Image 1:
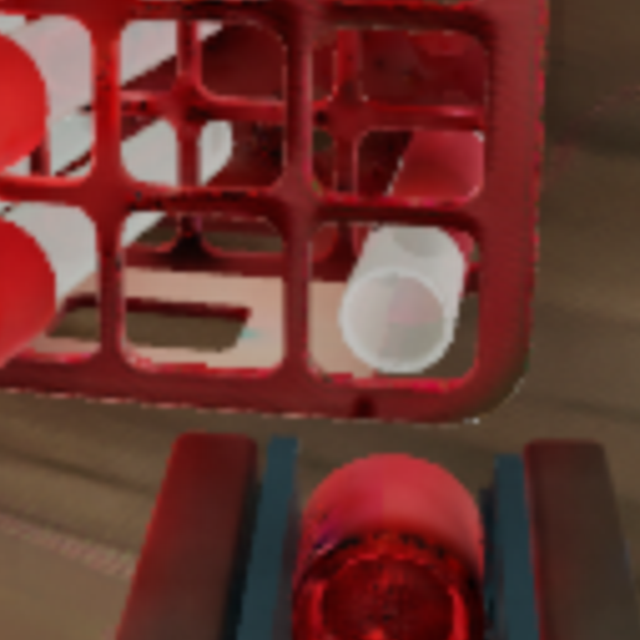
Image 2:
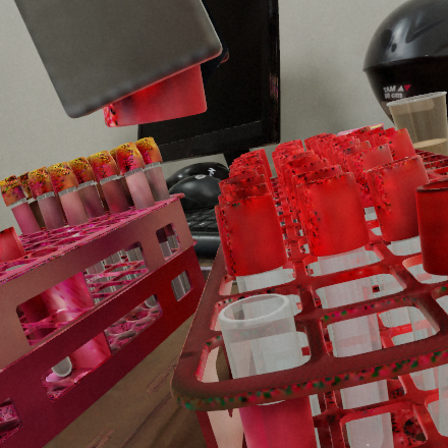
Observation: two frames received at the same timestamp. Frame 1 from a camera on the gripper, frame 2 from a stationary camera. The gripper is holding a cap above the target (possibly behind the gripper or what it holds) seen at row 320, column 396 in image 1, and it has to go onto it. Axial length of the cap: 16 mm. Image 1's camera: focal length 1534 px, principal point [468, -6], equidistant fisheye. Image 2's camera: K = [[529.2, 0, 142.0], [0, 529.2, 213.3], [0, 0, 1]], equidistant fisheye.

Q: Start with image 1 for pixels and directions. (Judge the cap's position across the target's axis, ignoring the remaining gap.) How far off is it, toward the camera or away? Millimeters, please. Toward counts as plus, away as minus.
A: -6 mm
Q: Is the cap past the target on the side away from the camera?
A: Yes
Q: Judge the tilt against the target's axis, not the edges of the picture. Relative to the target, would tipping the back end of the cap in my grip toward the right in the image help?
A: No
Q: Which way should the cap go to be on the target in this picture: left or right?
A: left
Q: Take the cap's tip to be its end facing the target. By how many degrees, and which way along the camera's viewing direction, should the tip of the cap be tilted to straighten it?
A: 7° toward the camera
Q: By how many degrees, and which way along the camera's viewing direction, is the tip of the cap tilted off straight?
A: 7° away from the camera
